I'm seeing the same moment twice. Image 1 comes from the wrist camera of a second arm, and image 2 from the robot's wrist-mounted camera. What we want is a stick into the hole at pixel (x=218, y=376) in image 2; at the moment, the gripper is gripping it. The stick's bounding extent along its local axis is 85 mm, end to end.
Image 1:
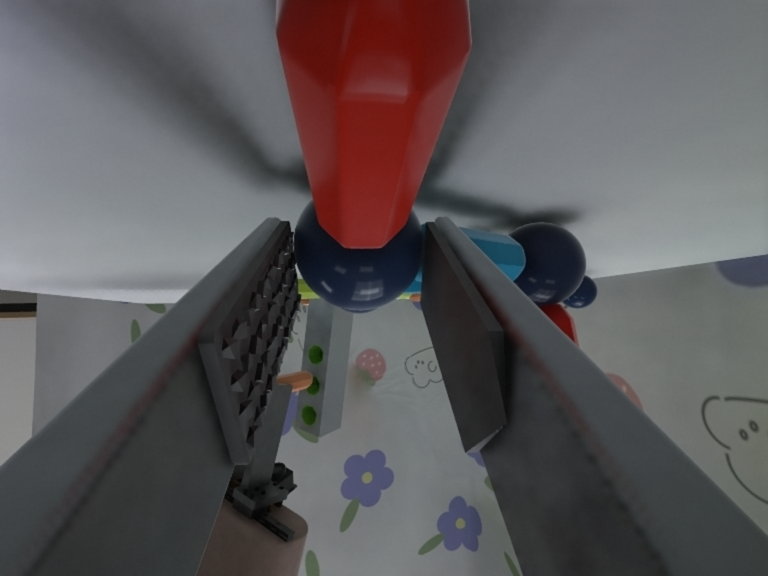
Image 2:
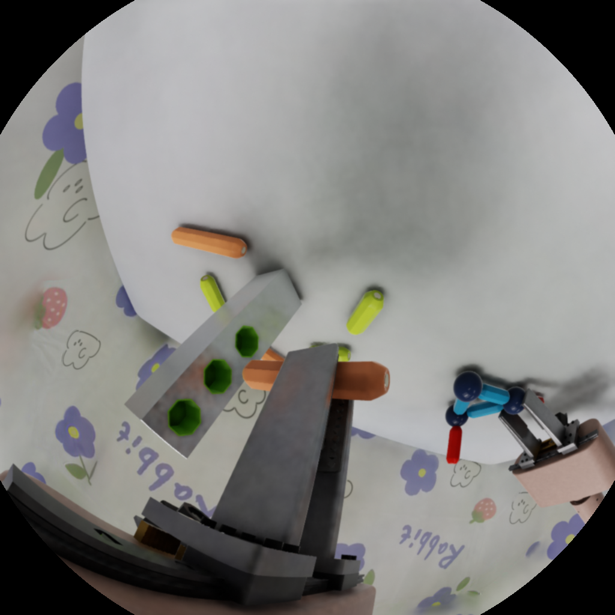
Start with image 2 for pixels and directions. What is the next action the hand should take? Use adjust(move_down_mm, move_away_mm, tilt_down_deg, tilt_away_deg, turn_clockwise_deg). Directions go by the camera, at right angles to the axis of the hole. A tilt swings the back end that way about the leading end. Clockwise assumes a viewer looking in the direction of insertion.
adjust(4.8, -12.8, 0, 0, 0)

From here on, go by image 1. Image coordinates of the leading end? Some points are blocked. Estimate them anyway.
(309, 378)

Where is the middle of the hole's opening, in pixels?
(312, 385)

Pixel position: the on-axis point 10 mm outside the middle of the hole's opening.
(305, 386)

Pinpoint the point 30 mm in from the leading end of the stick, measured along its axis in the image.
(287, 383)

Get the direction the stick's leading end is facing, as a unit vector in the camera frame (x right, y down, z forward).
[0.52, 0.06, 0.85]

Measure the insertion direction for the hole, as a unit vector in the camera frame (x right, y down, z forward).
[0.52, 0.06, 0.85]

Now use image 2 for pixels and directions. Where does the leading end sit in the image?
(248, 373)

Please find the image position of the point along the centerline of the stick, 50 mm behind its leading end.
(318, 378)

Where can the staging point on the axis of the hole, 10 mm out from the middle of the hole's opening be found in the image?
(227, 378)

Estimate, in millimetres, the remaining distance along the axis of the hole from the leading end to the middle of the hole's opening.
14 mm

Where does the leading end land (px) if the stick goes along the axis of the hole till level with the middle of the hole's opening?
(234, 371)

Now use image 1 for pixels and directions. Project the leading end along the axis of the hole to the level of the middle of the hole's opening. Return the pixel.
(318, 376)
